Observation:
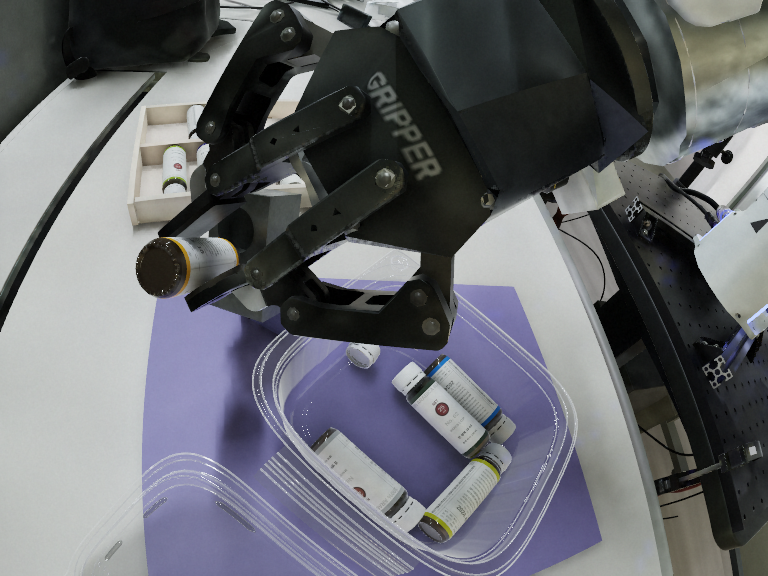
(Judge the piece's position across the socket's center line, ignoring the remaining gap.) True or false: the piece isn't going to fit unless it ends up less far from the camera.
True

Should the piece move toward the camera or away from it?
toward

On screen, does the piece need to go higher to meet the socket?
Yes

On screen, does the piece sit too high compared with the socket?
No

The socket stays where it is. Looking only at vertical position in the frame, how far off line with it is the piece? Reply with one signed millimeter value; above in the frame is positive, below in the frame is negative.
-14.9 mm

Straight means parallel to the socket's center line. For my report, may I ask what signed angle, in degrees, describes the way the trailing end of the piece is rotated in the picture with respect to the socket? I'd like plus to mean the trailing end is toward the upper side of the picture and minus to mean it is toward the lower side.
+5°

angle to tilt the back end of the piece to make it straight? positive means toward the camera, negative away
-18°

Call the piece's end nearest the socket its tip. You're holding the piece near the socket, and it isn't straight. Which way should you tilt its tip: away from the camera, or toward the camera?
toward

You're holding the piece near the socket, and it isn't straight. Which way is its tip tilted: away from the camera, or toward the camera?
away
